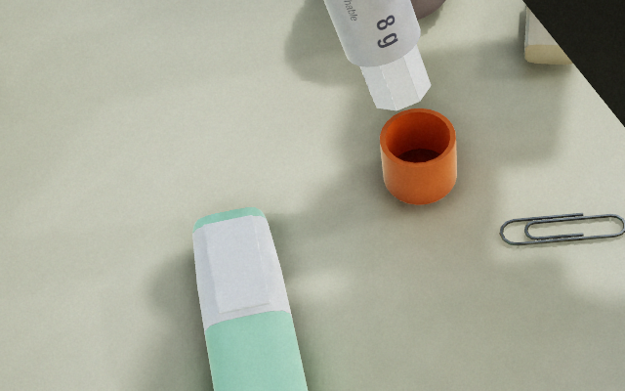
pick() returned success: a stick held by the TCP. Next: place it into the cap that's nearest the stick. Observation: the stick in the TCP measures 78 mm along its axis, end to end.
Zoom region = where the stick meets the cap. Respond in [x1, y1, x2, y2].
[310, 0, 540, 230]
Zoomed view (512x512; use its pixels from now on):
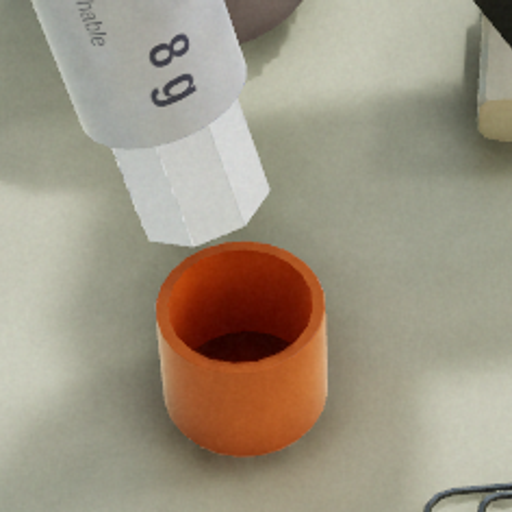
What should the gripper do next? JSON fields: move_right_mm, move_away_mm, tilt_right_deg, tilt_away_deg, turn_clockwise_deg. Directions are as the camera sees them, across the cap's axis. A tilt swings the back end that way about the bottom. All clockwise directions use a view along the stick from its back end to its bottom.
{"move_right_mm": 3.7, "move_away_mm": -0.9, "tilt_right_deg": 13, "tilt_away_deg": -11, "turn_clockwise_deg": 0}
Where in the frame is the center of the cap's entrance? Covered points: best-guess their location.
x=240, y=305
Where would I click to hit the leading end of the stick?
x=202, y=201
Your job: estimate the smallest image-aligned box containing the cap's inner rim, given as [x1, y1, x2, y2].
[167, 249, 313, 363]
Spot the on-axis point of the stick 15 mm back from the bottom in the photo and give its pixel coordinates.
x=166, y=104
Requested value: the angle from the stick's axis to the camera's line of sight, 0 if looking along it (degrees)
54
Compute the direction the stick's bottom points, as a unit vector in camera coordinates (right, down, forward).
[0.33, 0.70, 0.63]
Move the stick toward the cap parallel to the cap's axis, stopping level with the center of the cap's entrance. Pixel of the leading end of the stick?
x=210, y=302
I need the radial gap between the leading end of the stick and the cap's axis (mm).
4
